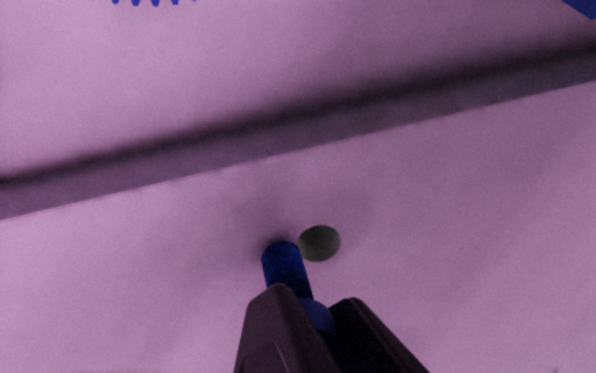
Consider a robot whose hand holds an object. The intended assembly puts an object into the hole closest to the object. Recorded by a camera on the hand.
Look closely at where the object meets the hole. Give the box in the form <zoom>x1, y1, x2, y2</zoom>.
<zoom>170, 153, 390, 373</zoom>
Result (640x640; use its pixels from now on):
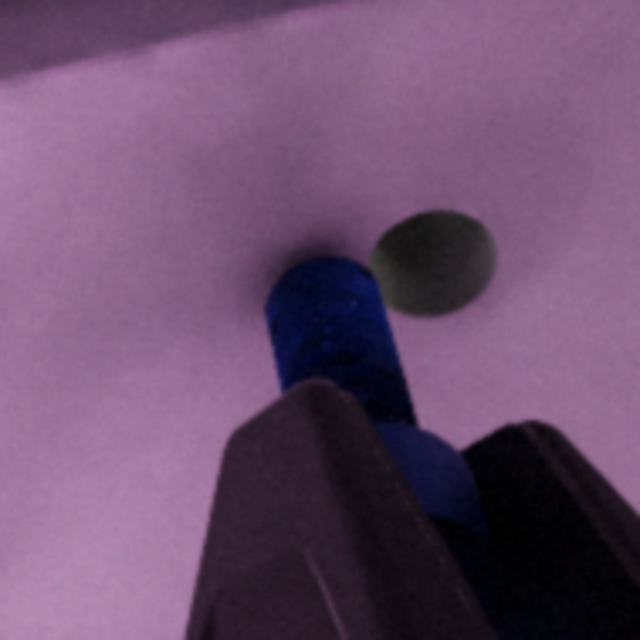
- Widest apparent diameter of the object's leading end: 117 px
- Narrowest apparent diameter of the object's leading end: 92 px
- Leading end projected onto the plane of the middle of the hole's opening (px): (319, 290)
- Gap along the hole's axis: 1 mm
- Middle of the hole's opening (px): (433, 266)
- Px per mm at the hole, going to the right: 14.2
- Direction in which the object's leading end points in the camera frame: [-0.16, -0.53, 0.83]
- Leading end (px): (321, 300)
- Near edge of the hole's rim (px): (420, 216)
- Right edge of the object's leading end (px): (379, 284)
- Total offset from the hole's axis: 8 mm
